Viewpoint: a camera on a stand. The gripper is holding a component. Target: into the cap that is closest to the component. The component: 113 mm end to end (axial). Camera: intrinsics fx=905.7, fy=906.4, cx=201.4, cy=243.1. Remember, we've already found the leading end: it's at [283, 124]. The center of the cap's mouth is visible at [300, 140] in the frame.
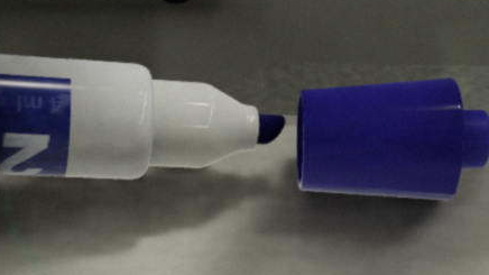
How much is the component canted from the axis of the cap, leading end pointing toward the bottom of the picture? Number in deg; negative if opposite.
+3.3
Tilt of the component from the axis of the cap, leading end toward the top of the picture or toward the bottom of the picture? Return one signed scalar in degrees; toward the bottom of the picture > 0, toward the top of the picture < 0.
+3.3
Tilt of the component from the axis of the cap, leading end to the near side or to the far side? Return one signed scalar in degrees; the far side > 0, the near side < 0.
+14.6
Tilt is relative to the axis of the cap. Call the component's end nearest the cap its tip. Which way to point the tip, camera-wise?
Toward the camera.
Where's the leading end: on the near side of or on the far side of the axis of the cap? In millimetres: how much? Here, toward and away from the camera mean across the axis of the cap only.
Unclear from this view: somewhere between 7 mm to the near side and 4 mm to the far side. A closer look or another angle would help.
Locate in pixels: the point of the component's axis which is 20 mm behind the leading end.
[157, 117]
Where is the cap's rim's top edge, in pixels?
[300, 96]
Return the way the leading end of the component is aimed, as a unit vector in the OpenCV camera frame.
[0.98, 0.02, 0.22]
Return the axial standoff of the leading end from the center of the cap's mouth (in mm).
2
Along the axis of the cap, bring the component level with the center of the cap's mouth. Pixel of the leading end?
[299, 124]
